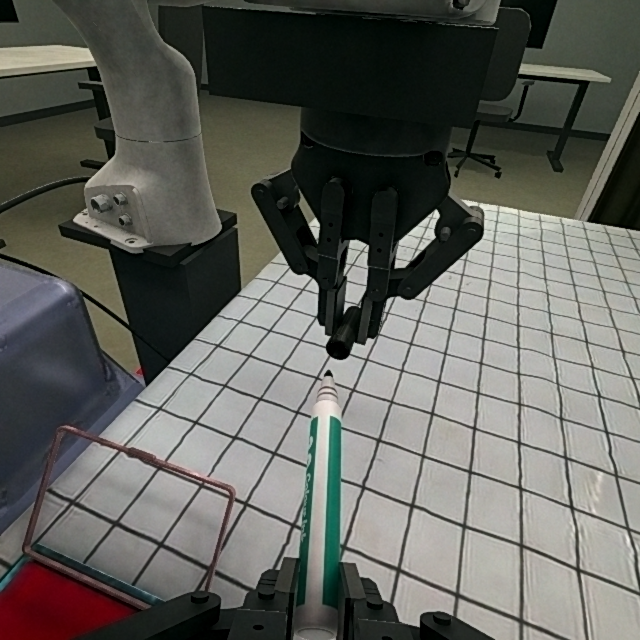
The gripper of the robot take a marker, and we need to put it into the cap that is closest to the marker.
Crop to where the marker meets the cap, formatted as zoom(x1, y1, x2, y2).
zoom(270, 310, 370, 410)
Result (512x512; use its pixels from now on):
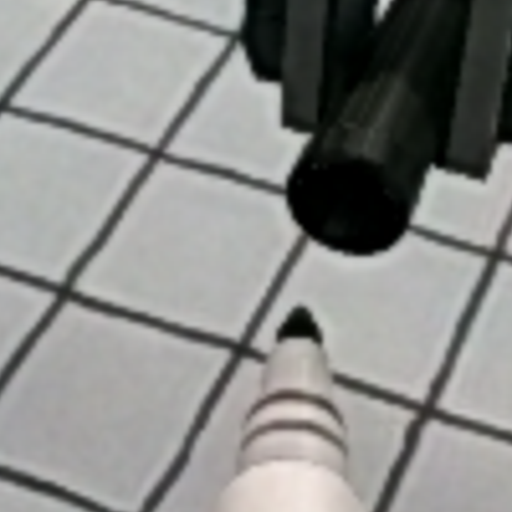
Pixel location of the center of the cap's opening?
(345, 206)
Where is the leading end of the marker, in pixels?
(300, 308)
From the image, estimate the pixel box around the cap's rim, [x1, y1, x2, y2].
[296, 164, 396, 248]
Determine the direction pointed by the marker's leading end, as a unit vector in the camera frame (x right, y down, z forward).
[0.05, -0.61, 0.79]
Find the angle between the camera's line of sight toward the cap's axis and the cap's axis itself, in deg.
42°
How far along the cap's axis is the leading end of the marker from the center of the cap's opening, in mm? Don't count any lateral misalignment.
17.3 mm
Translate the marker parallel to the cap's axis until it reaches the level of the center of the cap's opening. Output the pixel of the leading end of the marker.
(343, 219)
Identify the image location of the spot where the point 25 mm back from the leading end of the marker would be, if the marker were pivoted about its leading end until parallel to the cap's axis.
(230, 455)
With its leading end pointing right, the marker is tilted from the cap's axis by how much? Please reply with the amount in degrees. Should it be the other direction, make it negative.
-16
